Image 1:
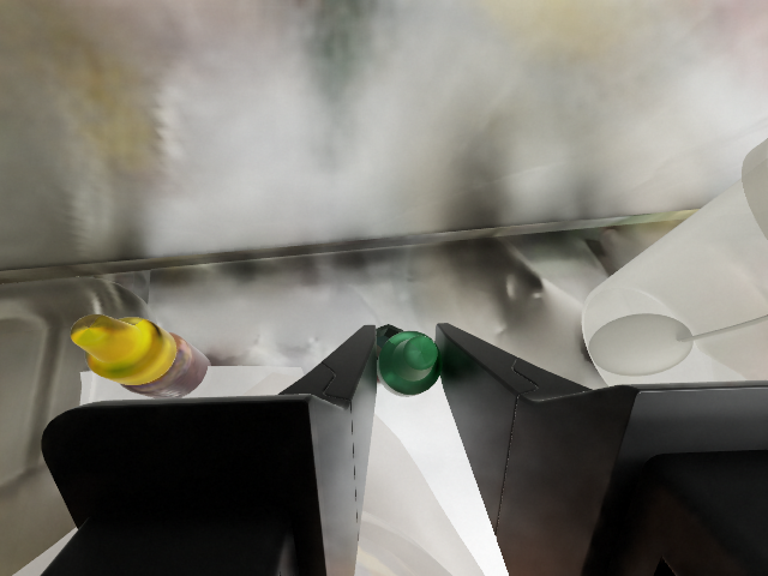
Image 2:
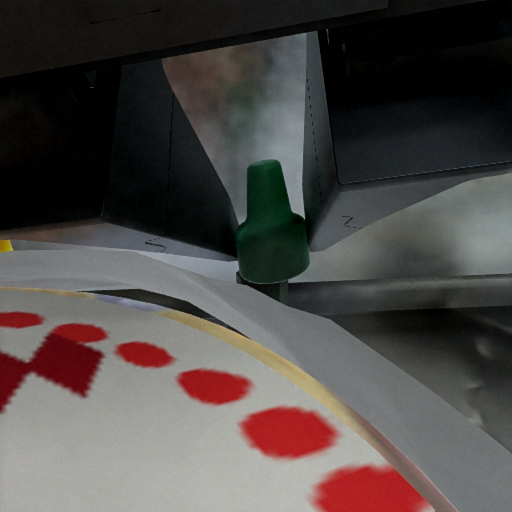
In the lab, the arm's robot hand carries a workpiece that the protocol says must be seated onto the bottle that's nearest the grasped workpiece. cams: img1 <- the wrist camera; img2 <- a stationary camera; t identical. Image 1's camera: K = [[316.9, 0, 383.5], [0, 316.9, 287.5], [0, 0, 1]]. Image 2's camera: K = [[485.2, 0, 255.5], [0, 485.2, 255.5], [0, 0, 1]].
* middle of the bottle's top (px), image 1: (388, 344)
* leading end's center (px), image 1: (405, 366)
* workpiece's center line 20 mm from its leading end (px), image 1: (411, 357)
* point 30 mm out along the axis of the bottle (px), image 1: (408, 318)
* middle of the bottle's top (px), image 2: (261, 273)
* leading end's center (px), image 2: (275, 269)
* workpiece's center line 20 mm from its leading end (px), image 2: (264, 202)
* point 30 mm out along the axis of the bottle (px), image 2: (261, 175)
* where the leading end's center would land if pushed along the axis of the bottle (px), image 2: (275, 285)
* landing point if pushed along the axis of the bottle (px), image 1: (402, 369)
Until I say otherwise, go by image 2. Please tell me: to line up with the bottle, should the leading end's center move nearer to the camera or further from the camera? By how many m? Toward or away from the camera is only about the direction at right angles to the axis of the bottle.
0.0093 m further
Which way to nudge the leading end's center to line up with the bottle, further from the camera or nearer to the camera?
further
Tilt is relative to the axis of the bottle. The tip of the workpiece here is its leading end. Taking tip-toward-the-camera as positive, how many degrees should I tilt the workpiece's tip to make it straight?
2 degrees
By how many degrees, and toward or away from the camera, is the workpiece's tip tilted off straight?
2 degrees, away from the camera.
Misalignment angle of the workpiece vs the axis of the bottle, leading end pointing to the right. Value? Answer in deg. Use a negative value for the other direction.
9
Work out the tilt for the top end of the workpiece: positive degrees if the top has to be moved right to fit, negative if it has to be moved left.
+9°
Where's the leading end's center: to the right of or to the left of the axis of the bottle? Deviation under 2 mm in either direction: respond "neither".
right
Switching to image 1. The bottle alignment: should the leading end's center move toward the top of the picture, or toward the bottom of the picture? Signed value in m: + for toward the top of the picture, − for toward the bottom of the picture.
0.0088
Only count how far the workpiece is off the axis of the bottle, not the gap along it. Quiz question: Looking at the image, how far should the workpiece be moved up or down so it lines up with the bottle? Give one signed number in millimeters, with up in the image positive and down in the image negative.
+8.8 mm
